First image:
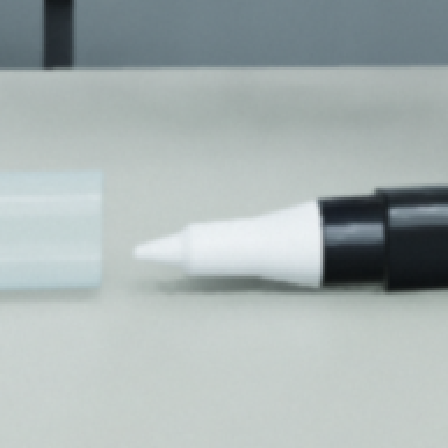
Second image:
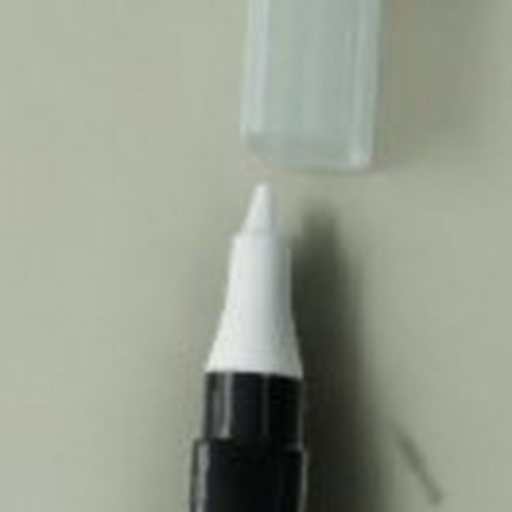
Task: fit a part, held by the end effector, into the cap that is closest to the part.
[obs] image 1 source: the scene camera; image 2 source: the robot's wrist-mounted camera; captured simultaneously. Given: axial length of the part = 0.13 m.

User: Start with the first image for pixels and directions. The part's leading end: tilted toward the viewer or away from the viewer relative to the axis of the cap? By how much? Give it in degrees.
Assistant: Toward, 1 degree
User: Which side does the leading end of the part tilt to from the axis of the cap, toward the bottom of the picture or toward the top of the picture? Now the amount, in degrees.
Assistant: Down, 1 degree
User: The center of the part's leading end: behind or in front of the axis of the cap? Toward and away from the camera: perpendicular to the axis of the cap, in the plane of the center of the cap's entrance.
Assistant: In front
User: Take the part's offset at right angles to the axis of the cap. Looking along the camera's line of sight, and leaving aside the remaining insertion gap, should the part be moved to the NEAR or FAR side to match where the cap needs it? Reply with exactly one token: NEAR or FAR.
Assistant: FAR
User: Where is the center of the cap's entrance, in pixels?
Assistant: (102, 227)
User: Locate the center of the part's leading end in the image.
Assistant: (131, 253)
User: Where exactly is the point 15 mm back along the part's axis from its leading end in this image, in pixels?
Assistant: (292, 244)
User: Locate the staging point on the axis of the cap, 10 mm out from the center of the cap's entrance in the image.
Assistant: (209, 225)
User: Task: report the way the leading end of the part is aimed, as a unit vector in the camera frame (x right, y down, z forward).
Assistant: [-0.97, 0.00, -0.23]
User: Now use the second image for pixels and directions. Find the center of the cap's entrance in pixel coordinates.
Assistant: (306, 151)
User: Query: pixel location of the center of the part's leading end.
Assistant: (264, 183)
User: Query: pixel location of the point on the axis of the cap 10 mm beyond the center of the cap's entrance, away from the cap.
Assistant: (299, 262)
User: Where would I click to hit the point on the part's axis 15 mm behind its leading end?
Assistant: (256, 348)
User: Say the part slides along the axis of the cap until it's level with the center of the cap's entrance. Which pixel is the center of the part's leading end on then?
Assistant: (266, 154)
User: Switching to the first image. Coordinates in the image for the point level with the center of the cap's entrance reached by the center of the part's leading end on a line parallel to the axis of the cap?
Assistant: (101, 253)
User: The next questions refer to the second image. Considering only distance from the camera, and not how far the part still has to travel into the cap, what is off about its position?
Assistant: It is too far from the camera
